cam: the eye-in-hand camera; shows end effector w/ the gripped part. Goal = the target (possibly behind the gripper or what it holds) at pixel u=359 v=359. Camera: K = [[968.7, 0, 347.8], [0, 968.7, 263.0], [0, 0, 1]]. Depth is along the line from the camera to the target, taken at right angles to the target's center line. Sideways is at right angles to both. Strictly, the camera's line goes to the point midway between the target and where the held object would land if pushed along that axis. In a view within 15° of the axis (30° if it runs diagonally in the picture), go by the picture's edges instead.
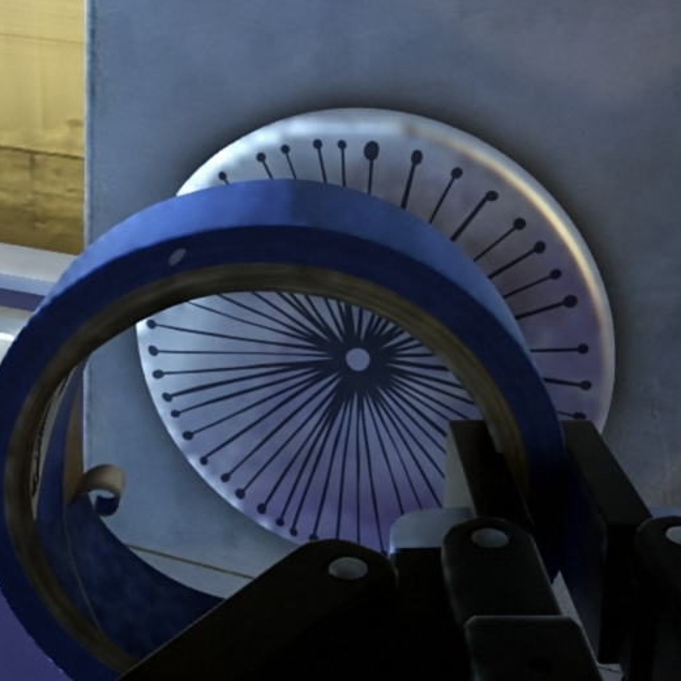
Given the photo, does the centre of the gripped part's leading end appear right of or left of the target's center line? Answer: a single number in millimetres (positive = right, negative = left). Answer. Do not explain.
-5.7
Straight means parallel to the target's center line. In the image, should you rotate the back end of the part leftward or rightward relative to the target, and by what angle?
Leftward, 14°
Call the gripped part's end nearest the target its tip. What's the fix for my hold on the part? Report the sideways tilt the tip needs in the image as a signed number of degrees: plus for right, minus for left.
14°
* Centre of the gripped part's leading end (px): (279, 434)
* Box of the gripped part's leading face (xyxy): [17, 180, 538, 642]
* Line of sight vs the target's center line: 28 degrees
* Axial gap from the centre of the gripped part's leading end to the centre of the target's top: 34.9 mm
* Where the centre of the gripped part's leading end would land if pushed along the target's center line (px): (330, 355)
